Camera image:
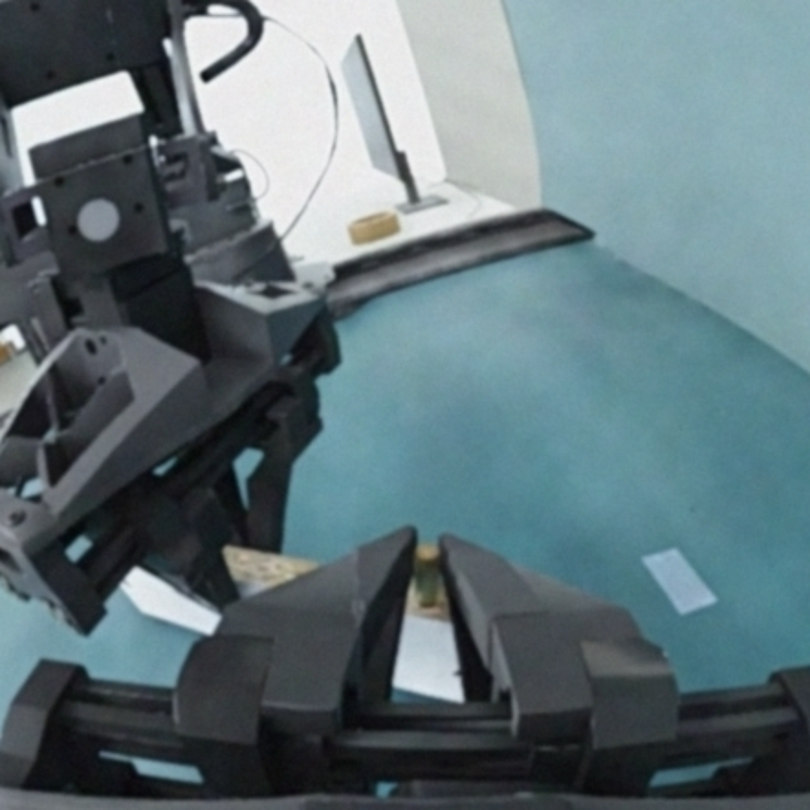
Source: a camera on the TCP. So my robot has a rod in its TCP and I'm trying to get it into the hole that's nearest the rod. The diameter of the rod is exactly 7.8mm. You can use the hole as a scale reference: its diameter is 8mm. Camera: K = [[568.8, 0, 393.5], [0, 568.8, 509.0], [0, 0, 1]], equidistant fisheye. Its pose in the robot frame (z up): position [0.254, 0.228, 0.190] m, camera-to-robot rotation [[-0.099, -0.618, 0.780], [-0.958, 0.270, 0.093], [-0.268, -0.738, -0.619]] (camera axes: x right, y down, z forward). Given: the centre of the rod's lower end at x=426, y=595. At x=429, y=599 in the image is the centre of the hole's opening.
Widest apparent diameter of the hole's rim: 25 px
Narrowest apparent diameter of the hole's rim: 19 px
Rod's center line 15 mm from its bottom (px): x=427, y=569
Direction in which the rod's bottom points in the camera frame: [0.03, 0.63, 0.78]
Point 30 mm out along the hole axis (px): x=405, y=533
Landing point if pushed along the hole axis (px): x=429, y=603
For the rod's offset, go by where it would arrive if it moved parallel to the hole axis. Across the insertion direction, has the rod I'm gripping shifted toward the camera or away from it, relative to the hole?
It has shifted toward the camera.
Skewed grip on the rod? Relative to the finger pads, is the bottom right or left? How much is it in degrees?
0 degrees
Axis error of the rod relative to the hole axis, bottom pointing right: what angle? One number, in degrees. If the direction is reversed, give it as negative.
-11
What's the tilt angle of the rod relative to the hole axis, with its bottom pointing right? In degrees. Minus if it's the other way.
-11
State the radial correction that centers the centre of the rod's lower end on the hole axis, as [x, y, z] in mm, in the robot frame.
[1.8, -0.4, 0.0]
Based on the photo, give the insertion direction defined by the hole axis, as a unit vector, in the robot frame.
[0.00, 0.00, -1.00]
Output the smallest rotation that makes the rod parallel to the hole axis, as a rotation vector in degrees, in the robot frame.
[-13, 12, 0]
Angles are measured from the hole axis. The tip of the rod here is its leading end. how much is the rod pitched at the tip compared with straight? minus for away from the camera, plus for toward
-14°
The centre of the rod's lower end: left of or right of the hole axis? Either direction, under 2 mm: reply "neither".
neither
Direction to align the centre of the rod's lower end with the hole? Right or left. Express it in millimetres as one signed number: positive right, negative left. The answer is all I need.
0.6
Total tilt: 18 degrees
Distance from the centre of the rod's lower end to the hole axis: 1.8 mm
